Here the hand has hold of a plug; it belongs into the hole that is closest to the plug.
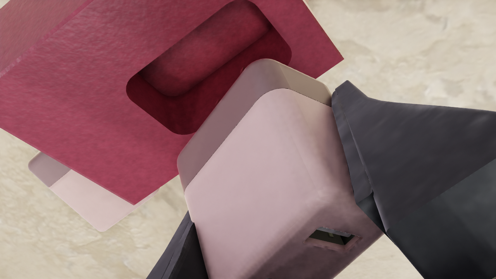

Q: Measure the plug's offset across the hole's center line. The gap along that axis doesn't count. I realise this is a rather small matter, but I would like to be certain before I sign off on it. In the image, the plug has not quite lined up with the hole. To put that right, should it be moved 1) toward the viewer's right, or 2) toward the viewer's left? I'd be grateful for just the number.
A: 2

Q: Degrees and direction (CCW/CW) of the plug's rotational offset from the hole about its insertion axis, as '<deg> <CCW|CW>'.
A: 20 CCW

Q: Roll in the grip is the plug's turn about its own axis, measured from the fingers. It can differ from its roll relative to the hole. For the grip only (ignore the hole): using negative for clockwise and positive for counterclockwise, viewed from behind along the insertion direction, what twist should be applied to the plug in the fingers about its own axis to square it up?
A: -15°

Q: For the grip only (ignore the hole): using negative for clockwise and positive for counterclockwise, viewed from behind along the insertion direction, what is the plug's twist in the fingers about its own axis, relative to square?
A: 15°

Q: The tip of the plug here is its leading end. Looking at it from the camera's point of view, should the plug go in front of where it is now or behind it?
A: front
